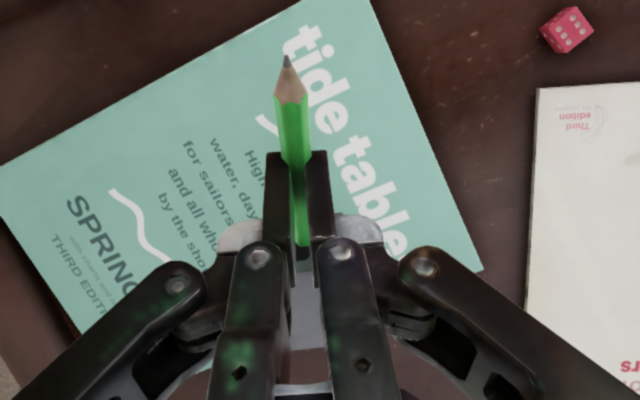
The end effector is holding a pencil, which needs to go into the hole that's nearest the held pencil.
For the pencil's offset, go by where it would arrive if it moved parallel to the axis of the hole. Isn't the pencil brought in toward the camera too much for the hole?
No

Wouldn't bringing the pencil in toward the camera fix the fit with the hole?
Yes

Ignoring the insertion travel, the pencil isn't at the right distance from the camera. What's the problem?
It's too far from the camera.

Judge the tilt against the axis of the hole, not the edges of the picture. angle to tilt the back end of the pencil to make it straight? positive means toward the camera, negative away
-20°

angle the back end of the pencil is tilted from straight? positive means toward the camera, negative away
+20°

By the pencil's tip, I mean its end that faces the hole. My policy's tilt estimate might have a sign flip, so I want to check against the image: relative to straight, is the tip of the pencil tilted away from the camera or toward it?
The tip is tilted away from the camera.

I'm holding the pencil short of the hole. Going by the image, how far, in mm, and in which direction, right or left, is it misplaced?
3.5 mm, right

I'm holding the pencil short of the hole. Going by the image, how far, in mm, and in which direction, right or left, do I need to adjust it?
3.5 mm, left

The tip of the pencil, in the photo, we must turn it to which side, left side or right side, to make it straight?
right
